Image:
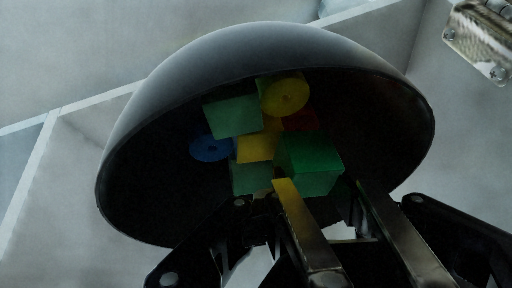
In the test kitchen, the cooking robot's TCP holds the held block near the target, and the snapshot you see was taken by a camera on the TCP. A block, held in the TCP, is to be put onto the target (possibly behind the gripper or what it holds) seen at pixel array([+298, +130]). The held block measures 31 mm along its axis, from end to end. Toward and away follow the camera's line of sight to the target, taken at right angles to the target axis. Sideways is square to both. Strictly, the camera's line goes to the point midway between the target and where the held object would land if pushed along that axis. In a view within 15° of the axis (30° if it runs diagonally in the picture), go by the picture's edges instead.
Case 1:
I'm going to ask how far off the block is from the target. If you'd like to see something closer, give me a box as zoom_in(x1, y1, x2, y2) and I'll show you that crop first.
zoom_in(220, 80, 350, 210)
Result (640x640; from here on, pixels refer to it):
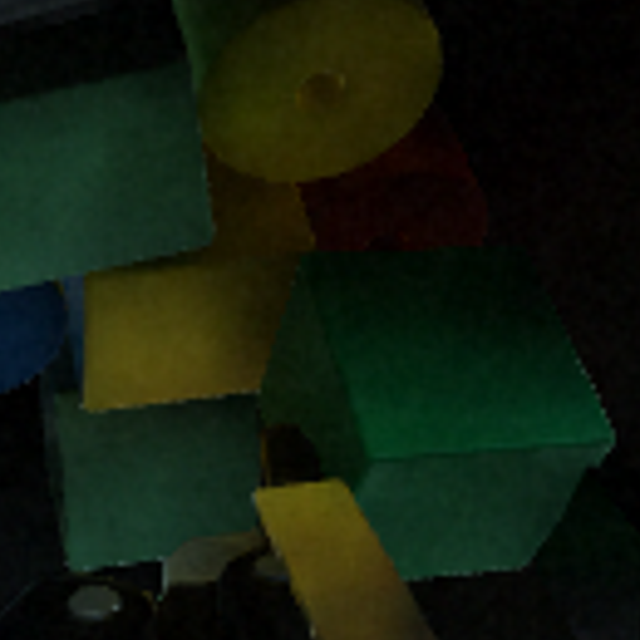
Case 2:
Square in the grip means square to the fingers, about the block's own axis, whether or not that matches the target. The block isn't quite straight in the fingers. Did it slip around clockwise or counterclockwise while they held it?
It slipped around clockwise, 9 degrees.
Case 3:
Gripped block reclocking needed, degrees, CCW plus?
+9°
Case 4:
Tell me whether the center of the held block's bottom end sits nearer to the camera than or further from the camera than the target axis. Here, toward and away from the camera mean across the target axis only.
Nearer
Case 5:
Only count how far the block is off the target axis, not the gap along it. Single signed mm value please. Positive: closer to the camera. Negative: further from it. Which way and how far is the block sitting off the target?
6.2
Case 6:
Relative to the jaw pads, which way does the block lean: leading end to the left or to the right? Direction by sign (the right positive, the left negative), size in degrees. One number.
-9
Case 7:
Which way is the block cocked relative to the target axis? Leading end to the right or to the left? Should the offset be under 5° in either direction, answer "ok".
ok
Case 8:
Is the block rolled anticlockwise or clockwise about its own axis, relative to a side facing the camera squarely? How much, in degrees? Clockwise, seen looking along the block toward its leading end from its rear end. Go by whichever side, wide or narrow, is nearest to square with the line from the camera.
Clockwise, 27°
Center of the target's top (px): (386, 249)
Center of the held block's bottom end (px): (384, 322)
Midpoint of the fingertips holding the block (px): (420, 481)
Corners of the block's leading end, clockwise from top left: (300, 250), (527, 241), (454, 383), (253, 396)
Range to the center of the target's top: 19.1 cm
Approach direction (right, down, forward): [-0.19, -0.77, 0.60]
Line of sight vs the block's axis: 55°
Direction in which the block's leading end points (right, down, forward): [-0.18, -0.77, 0.61]
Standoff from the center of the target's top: 16.4 mm
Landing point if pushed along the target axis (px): (351, 235)
